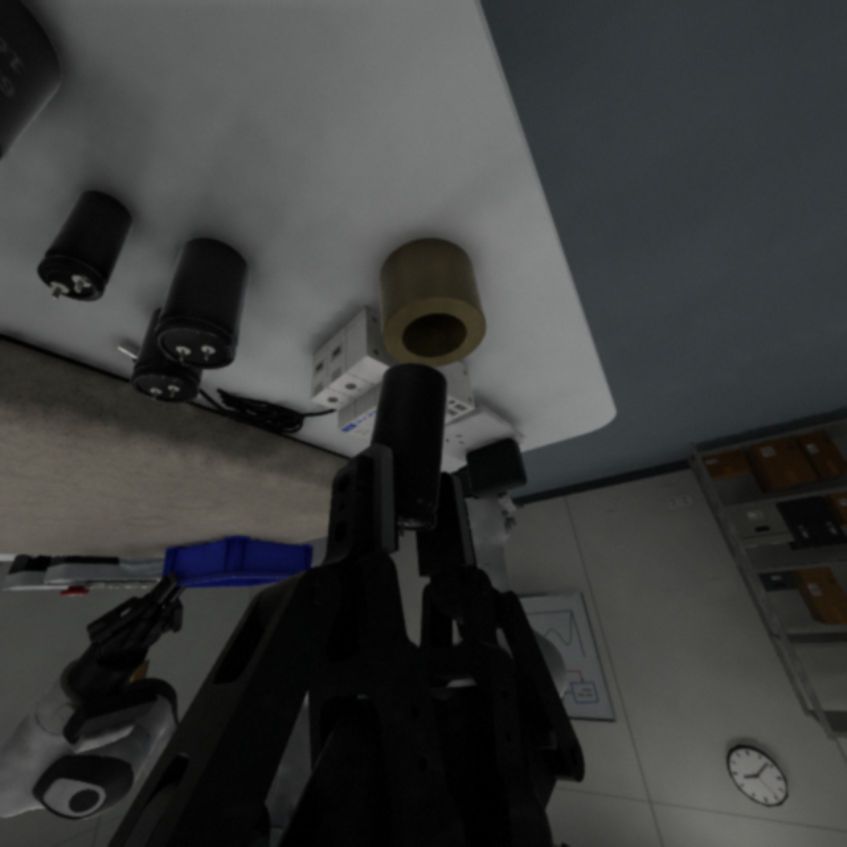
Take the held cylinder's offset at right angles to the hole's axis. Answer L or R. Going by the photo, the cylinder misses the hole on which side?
L
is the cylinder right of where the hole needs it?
no
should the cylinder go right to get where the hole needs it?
yes
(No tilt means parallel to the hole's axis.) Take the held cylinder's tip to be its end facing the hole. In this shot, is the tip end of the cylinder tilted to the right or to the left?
It's tilted to the right.
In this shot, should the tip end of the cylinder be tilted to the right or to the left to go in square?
It should be tilted to the left.
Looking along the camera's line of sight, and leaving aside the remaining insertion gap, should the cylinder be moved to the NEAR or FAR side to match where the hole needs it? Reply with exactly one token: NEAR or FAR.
FAR
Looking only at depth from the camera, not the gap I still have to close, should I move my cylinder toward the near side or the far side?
Toward the far side.
